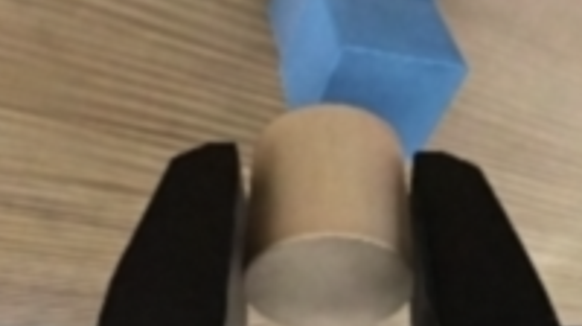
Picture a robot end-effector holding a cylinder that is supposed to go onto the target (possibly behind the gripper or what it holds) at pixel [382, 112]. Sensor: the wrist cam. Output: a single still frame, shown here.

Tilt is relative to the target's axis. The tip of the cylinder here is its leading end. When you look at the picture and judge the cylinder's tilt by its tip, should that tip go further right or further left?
The tip should go further left.

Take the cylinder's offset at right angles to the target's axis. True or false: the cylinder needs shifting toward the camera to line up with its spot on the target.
False

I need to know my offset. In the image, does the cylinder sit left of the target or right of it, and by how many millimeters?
Left of it, 13.0 mm
